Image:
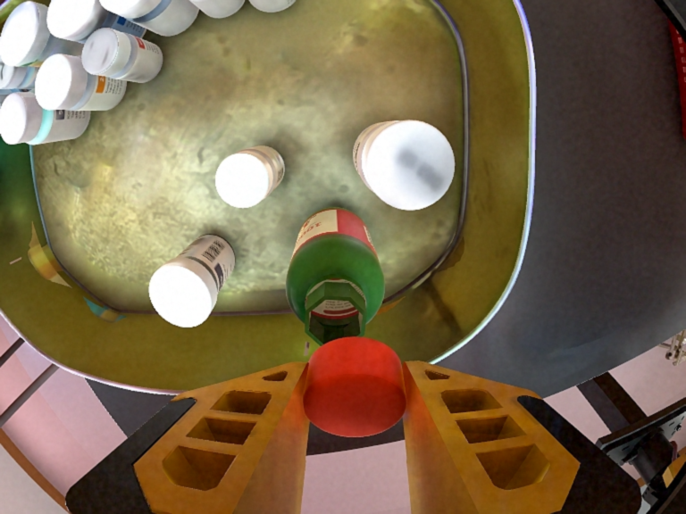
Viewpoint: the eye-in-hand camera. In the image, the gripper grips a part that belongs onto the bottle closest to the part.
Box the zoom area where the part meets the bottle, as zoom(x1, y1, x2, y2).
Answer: zoom(270, 250, 440, 420)
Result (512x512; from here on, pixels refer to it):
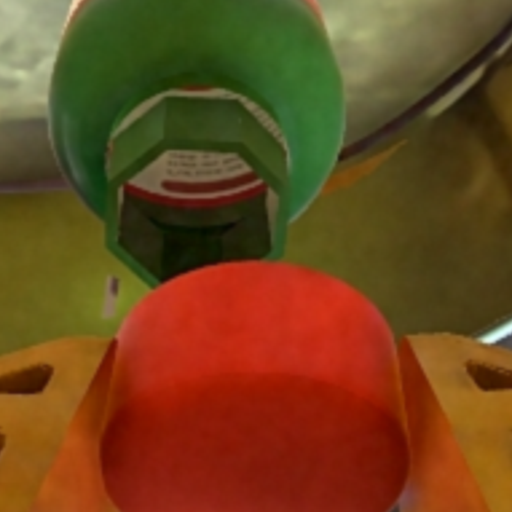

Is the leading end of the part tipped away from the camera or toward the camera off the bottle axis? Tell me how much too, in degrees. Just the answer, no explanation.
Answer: 5° toward

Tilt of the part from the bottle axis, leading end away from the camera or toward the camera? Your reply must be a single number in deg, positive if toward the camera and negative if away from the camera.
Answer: 5

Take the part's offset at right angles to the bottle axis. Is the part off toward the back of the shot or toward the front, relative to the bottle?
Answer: Toward the back

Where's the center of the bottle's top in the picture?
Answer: (196, 221)

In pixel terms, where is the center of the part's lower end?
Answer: (254, 365)

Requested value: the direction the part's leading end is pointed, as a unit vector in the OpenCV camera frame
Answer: [0.03, -0.44, 0.90]

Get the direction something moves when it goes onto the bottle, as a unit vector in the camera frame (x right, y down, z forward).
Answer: [-0.03, -0.36, 0.93]

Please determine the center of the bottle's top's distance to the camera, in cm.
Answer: 11.7 cm

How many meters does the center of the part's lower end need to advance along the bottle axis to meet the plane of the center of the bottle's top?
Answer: 0.0218 m

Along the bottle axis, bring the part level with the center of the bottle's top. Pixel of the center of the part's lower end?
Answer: (243, 242)

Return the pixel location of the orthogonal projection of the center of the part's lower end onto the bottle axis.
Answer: (198, 342)
